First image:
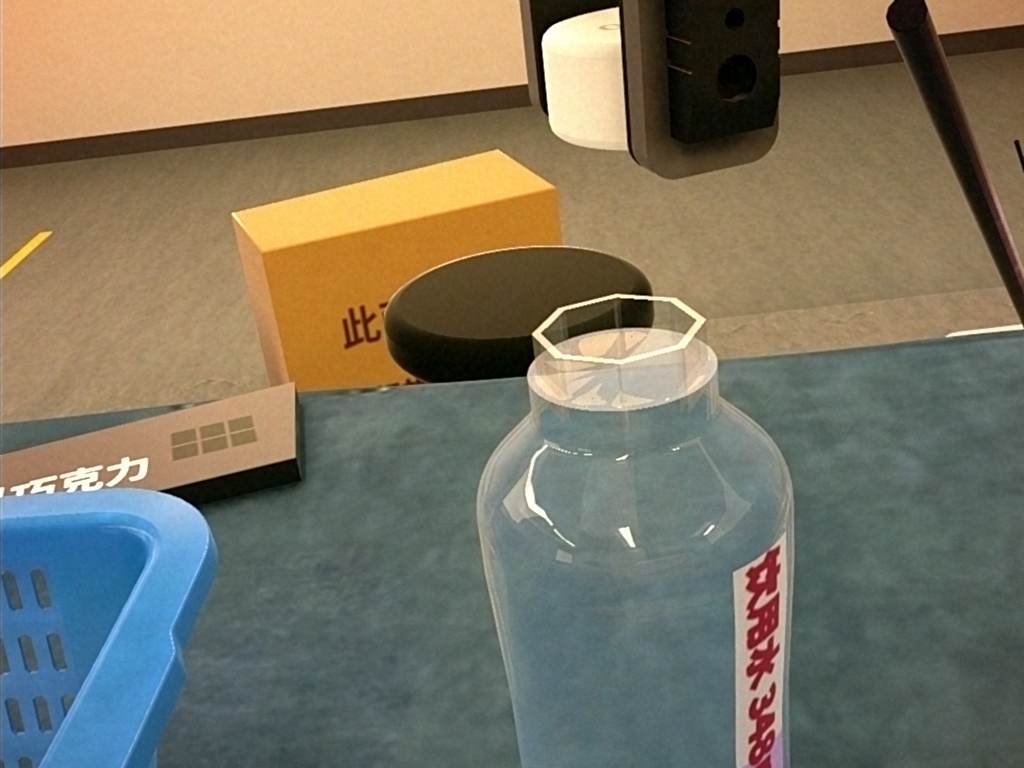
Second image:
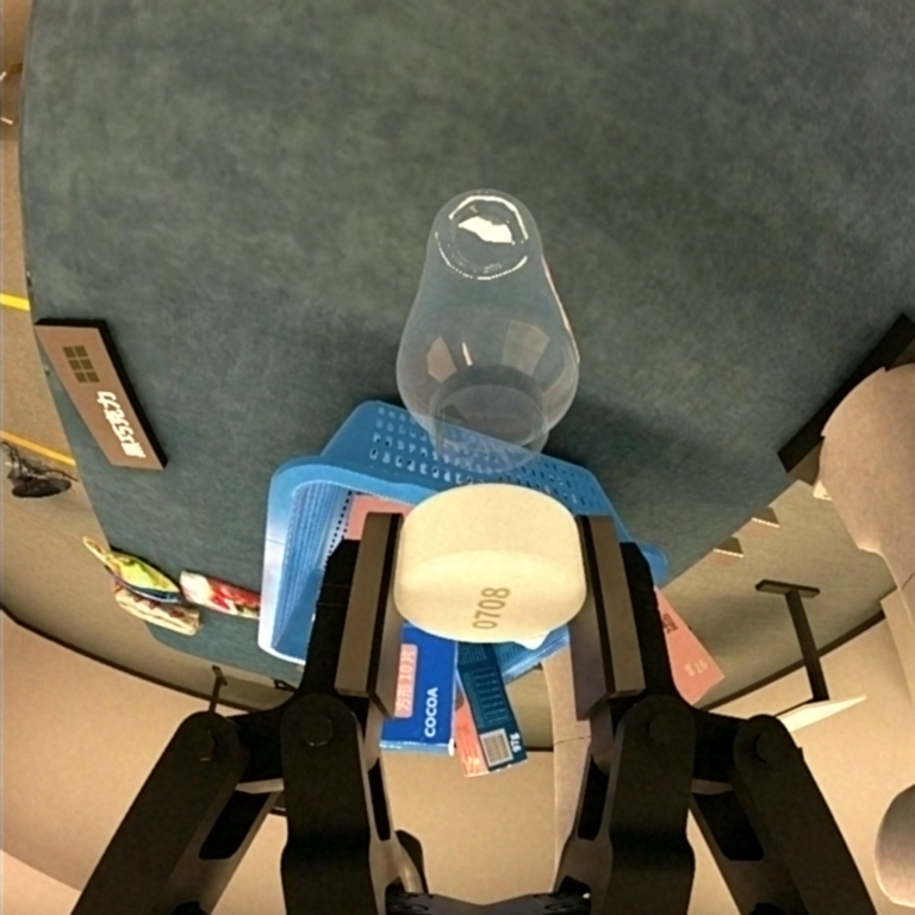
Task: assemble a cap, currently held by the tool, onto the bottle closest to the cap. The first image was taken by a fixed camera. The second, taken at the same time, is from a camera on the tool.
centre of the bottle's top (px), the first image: (618, 326)
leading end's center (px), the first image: (658, 121)
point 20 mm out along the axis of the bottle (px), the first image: (609, 218)
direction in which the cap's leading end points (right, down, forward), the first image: [0.11, 0.89, 0.44]
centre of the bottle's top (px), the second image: (488, 452)
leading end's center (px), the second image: (489, 537)
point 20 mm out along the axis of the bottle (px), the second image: (489, 511)
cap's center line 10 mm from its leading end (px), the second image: (489, 579)
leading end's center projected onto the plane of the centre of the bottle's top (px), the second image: (488, 423)
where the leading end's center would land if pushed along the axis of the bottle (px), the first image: (670, 312)

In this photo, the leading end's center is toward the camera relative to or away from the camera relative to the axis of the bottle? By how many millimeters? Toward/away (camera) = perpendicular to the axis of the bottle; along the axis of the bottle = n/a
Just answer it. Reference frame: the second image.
10 mm toward

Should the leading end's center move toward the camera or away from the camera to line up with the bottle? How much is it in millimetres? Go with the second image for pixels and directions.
10 mm away

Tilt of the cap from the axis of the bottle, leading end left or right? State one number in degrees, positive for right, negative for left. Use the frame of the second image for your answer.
-1
